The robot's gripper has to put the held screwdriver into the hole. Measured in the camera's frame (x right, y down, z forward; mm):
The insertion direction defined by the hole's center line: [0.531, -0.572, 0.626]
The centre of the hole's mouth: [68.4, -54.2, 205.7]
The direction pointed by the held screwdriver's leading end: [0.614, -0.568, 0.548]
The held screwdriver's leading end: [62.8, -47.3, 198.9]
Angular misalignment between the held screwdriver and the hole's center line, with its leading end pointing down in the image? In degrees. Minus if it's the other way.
-3
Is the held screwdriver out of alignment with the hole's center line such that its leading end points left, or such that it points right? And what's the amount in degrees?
right, 6°
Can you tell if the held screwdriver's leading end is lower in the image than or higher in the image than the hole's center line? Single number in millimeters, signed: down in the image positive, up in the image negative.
0.6
